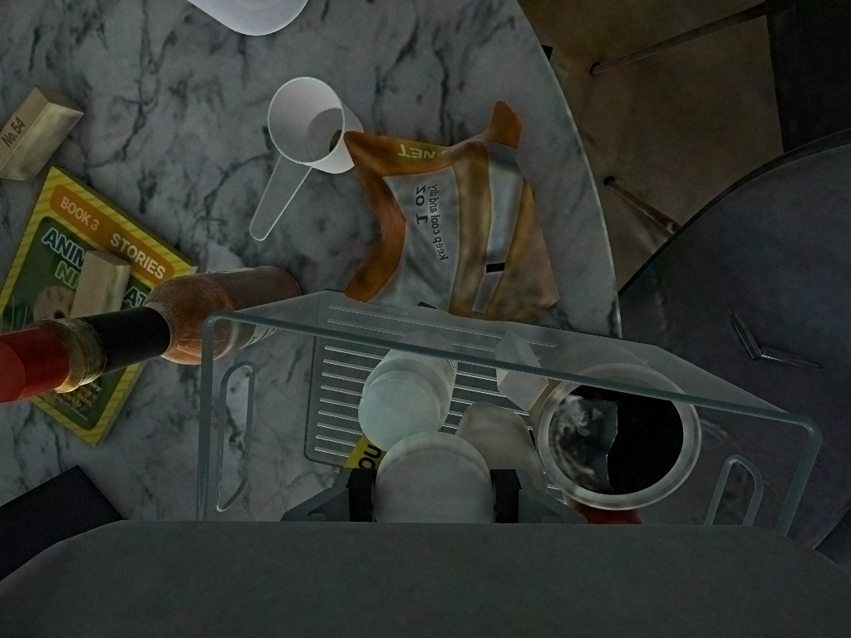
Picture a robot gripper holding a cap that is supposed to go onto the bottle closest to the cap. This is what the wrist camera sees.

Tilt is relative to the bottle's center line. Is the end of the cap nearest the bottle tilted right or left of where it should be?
left

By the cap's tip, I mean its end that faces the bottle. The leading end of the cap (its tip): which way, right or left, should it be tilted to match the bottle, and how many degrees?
Right, 7°

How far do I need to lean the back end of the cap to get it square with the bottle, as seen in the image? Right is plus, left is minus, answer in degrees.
-7°

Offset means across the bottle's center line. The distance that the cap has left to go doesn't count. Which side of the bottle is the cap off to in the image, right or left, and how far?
Right, 25.0 mm

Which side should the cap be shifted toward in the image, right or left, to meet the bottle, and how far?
Left, 25.0 mm

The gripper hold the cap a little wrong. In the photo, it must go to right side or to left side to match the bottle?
Left side

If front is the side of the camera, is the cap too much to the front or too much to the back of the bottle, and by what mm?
Too much to the back, 4.2 mm.

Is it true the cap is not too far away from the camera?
No

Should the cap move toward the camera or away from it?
toward
